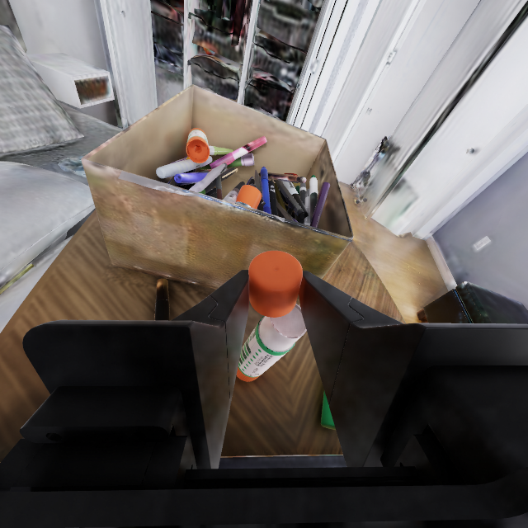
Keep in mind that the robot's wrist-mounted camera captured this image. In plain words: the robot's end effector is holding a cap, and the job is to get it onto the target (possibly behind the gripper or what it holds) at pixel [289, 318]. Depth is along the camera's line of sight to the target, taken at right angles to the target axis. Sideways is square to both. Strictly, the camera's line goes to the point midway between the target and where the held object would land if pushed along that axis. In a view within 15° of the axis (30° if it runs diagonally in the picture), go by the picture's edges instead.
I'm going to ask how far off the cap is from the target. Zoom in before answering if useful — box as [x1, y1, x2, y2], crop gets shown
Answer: [200, 240, 350, 390]
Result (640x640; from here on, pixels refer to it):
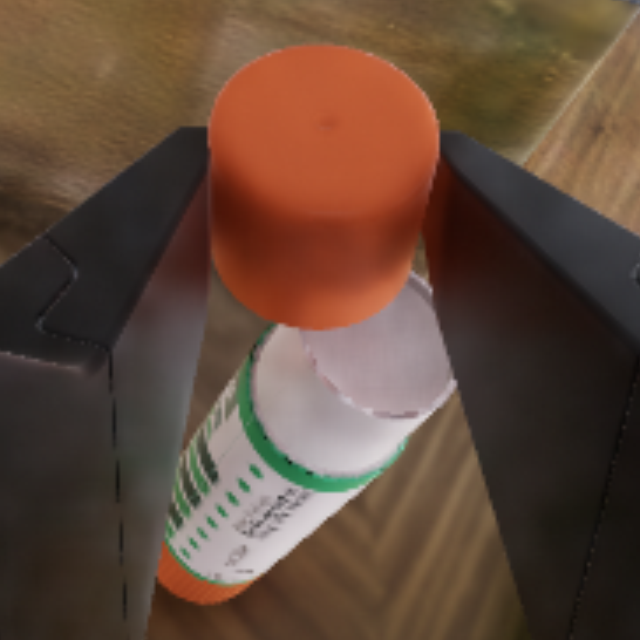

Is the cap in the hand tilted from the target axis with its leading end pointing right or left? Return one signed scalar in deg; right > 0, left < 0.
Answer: 13.7

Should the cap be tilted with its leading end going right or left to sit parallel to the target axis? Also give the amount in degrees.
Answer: left, 13.7°
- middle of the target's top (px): (381, 333)
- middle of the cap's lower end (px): (312, 239)
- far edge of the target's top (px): (420, 276)
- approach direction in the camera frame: [-0.29, 0.61, 0.73]
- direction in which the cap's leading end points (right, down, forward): [-0.03, 0.67, 0.75]
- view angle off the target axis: 34.8°
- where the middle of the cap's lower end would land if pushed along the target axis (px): (294, 266)
